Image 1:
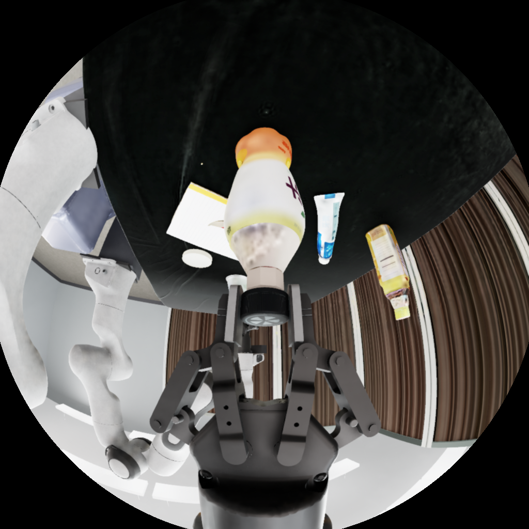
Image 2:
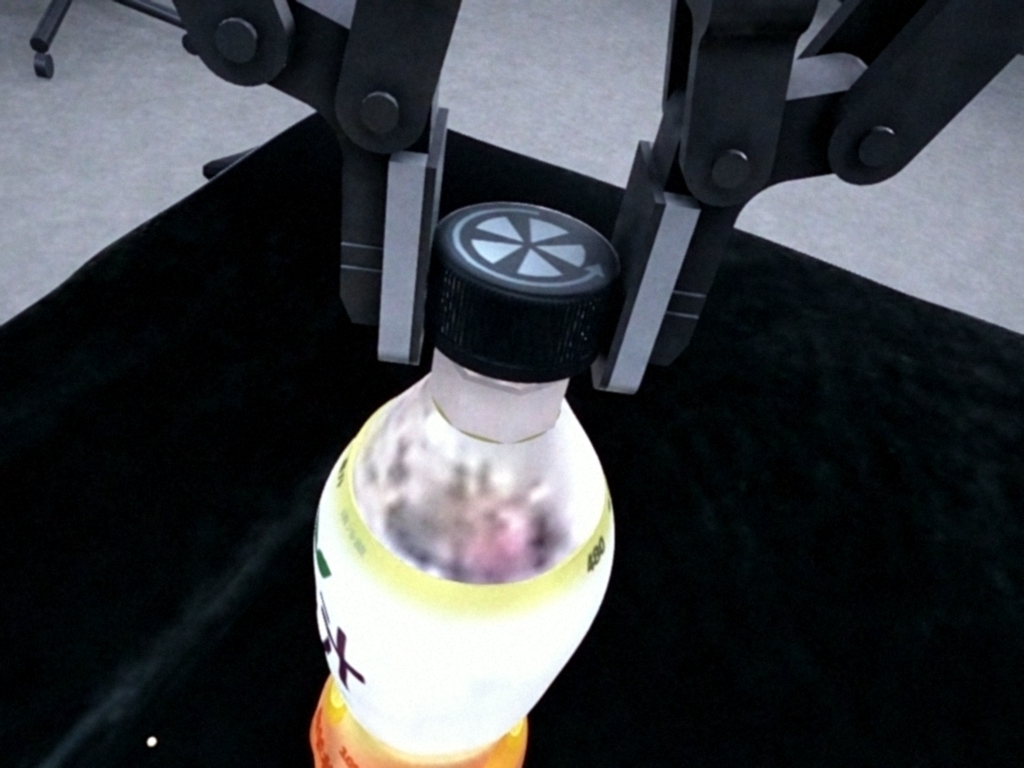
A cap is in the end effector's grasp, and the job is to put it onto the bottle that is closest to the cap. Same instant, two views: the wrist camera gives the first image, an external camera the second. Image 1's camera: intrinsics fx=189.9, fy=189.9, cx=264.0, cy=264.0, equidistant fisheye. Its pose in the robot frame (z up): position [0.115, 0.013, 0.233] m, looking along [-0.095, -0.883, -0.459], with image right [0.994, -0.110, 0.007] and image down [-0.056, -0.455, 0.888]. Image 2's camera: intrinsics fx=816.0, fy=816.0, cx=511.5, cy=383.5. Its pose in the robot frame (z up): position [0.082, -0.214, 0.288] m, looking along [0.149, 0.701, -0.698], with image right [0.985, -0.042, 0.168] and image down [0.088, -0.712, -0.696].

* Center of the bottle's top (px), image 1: (264, 291)
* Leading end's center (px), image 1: (264, 297)
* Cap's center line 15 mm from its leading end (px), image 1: (264, 319)
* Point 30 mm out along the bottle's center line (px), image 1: (265, 336)
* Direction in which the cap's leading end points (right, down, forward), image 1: [0.00, -0.83, 0.55]
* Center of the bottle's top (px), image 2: (508, 343)
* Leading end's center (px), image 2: (512, 326)
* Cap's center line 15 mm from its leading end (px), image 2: (527, 251)
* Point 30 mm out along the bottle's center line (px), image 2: (541, 198)
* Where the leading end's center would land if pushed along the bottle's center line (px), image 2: (508, 343)
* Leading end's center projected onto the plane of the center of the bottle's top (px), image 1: (264, 291)

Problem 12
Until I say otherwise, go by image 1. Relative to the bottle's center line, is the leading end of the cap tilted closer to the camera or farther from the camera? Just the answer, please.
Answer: Farther

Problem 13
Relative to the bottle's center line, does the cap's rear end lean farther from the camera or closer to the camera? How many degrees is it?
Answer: Closer, 6.1°

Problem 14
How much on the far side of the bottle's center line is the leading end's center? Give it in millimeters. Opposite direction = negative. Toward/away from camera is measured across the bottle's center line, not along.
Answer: 0.2
